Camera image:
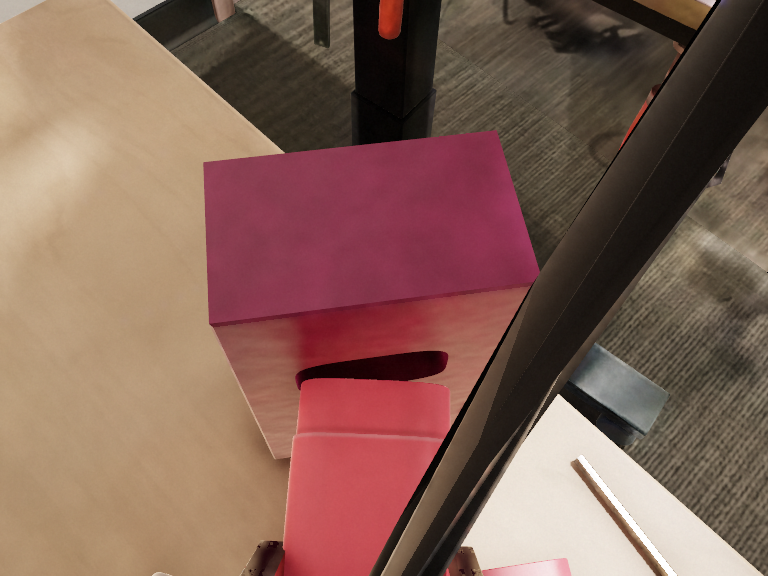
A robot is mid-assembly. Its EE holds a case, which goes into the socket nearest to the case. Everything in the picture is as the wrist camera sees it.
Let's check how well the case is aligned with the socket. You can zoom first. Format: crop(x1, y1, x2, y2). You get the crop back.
crop(210, 250, 530, 570)
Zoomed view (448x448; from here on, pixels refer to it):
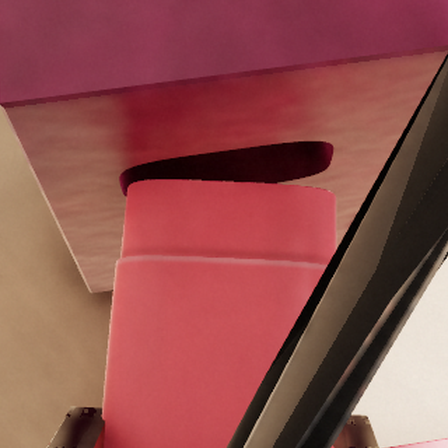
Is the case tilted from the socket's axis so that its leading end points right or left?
right
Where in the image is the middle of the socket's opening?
(227, 171)
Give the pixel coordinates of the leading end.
(231, 198)
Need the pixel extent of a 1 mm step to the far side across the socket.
1.8
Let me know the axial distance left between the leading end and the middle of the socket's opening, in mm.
6 mm
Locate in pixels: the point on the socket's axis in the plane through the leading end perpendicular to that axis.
(231, 198)
